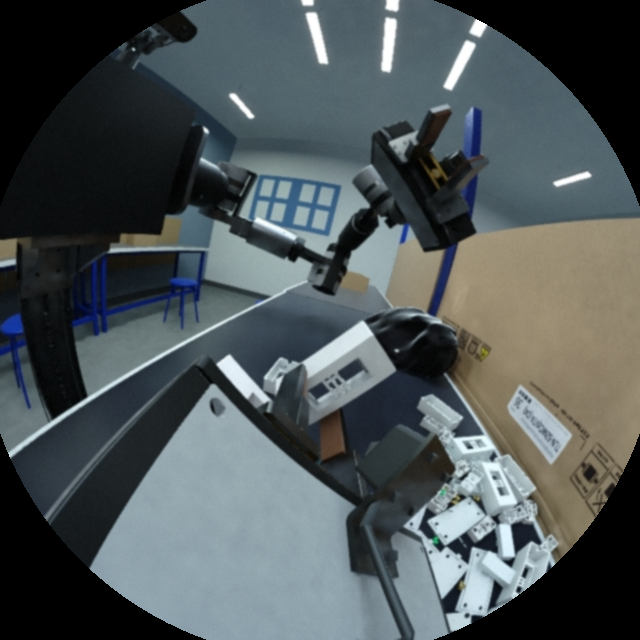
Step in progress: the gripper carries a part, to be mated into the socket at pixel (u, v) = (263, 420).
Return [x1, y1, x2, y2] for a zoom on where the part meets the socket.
[170, 240, 430, 500]
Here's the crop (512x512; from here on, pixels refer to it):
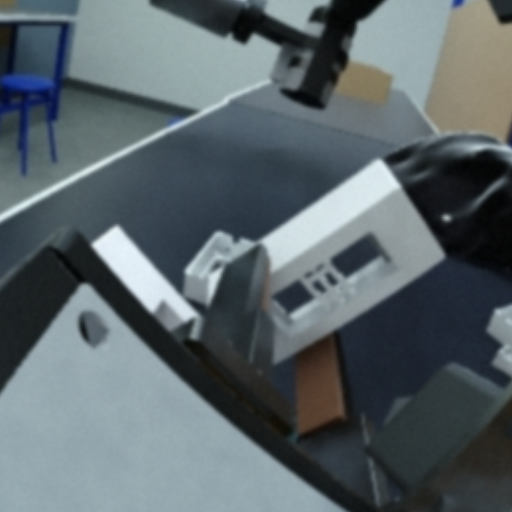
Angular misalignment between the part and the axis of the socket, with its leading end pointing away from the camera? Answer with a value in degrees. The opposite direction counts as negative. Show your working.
If it were straight, the part would be seen about 51° from end-on
It's seen about 66° from end-on
Its tail end leans 66 - 51 = 15° away from the camera, so its leading end points towards the camera
Final answer: -15
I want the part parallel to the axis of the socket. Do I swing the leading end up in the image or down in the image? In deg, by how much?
0 degrees
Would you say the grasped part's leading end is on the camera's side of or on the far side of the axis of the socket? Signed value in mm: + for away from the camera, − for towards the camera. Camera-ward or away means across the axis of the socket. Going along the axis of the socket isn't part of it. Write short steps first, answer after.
Leading end at (236, 324), socket at (184, 354)
Gap along the axis ≈ 17.8 mm
Pushed straight in, it lands at (207, 341)
Its miss has a component of 26.5 px away from the camera
Scale that way ≈ 1.8 px/mm
Offset = 26.5 / 1.8 = 14.7 mm
Final answer: 14.7
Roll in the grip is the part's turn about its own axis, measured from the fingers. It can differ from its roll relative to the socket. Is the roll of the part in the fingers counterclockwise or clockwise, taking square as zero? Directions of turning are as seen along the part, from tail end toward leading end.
Counterclockwise
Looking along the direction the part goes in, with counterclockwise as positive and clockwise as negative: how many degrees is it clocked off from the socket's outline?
13°
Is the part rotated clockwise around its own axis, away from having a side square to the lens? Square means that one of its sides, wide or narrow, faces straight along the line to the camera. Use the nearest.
No
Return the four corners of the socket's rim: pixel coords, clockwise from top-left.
(163, 299), (231, 368), (208, 412), (130, 337)
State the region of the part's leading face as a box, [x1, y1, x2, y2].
[202, 276, 267, 371]
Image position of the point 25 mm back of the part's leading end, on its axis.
(291, 290)
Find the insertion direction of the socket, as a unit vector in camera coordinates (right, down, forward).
[-0.73, 0.59, 0.36]
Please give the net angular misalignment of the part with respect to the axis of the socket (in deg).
15
